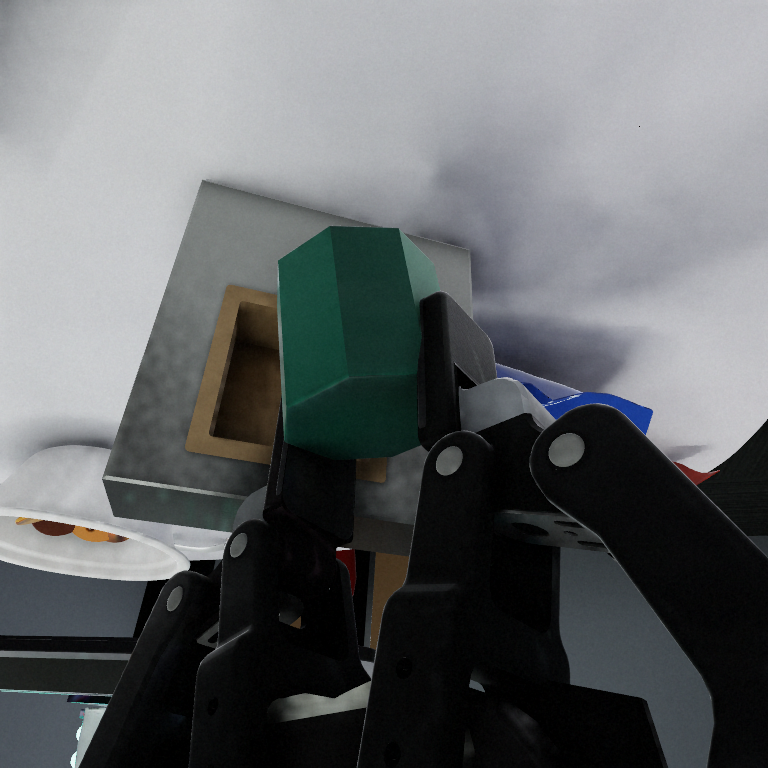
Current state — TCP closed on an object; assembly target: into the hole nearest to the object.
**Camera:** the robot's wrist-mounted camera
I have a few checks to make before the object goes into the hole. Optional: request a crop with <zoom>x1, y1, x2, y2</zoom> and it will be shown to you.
<zoom>120, 270, 520, 670</zoom>
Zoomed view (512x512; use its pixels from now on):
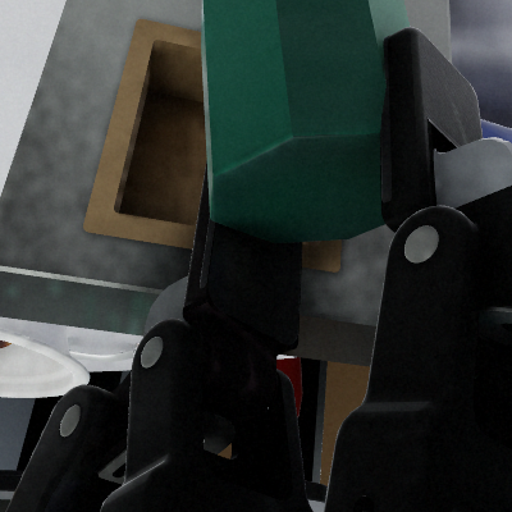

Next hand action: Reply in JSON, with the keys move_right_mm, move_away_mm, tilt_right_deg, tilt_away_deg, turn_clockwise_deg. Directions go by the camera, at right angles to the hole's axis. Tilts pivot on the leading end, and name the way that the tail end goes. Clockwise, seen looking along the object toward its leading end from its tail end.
{"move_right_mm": -13.8, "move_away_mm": 8.0, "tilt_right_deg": 7, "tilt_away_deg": 1, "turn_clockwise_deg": 11}
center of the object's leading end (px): (298, 152)
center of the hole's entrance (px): (232, 138)
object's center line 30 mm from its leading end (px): (321, 58)
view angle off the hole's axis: 32°
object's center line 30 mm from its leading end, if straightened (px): (341, 62)
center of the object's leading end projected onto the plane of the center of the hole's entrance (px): (279, 190)
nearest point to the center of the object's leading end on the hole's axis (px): (246, 96)
